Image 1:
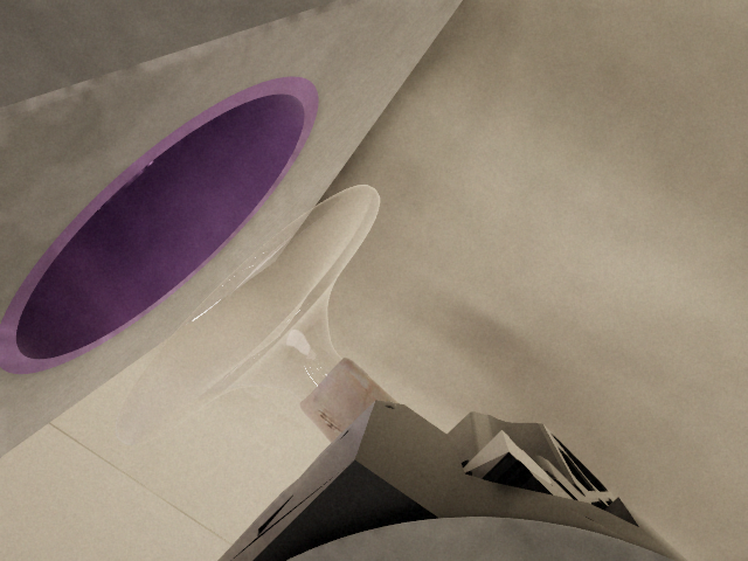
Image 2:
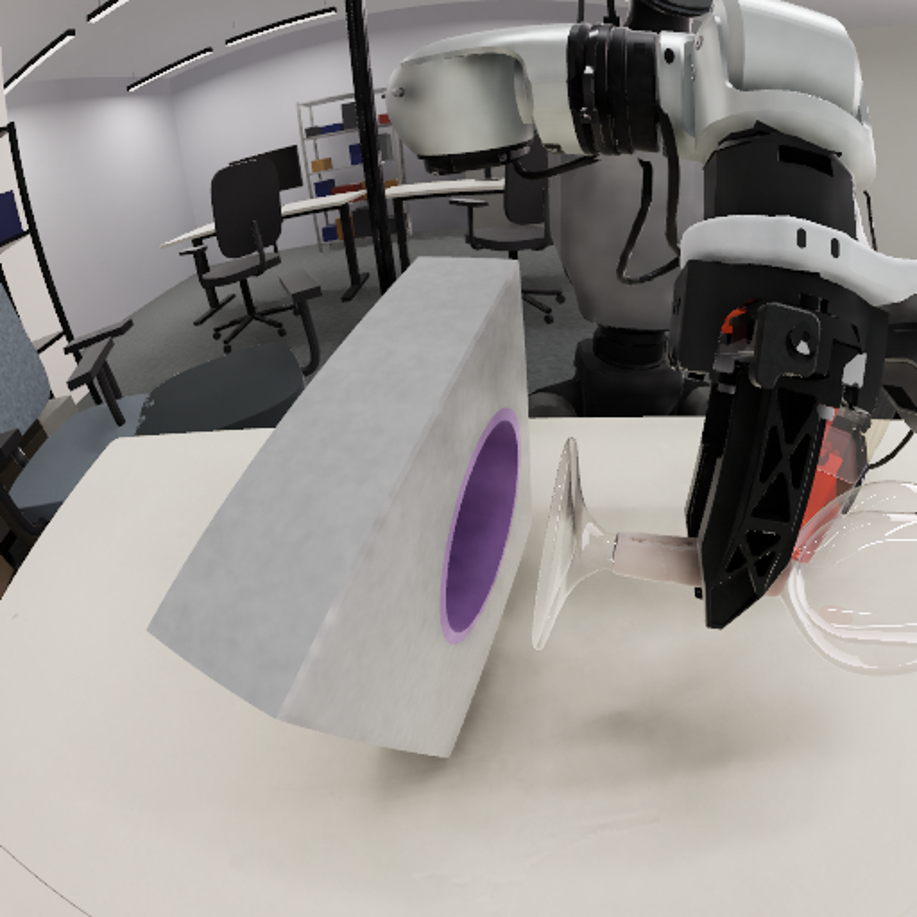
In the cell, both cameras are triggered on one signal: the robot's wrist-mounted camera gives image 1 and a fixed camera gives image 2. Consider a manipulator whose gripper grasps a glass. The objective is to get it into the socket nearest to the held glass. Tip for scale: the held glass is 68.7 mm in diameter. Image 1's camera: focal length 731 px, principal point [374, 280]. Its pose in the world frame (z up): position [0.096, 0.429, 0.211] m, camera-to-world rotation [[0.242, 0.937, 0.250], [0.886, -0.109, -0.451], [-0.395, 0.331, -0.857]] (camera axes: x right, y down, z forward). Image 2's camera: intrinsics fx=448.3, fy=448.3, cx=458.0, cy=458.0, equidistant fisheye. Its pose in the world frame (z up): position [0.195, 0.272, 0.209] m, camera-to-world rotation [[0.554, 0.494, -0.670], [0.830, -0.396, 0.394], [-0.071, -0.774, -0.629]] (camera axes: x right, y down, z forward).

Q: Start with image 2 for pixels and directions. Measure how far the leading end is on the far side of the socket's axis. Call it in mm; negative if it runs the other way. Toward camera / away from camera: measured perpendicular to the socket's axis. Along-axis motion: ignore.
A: 0.0
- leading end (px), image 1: [253, 312]
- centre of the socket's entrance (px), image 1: [174, 231]
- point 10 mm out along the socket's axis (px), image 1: [209, 266]
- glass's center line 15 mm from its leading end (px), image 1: [306, 365]
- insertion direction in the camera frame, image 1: [-0.71, -0.71, 0.05]
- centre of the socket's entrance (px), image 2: [488, 528]
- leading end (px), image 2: [554, 543]
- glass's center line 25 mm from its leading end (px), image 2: [631, 554]
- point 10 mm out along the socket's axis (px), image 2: [517, 534]
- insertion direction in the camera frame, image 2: [-0.93, -0.18, 0.32]
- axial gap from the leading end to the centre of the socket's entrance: 22.7 mm
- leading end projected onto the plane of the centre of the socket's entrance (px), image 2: [488, 528]
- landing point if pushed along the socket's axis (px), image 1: [174, 231]
